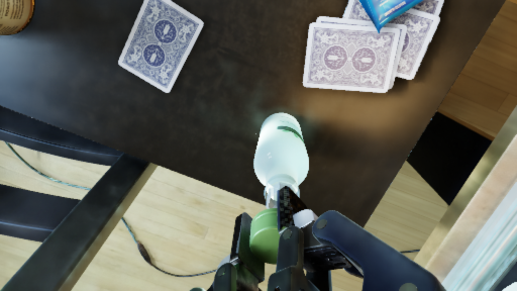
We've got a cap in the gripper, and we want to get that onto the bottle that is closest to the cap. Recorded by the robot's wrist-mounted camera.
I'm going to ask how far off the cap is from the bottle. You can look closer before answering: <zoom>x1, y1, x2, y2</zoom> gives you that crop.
<zoom>210, 140, 330, 260</zoom>
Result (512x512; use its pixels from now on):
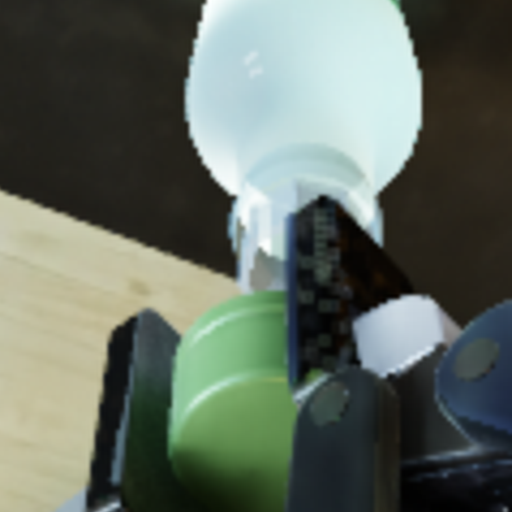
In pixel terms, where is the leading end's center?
(275, 371)
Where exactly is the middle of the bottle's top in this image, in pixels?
(307, 276)
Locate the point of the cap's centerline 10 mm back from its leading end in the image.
(275, 423)
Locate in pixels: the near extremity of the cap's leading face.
(275, 289)
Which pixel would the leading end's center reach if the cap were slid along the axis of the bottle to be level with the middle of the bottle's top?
(277, 246)
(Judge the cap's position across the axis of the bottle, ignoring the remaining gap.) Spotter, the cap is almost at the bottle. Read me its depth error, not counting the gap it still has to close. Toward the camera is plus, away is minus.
+5.4 mm
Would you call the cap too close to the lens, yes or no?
Yes
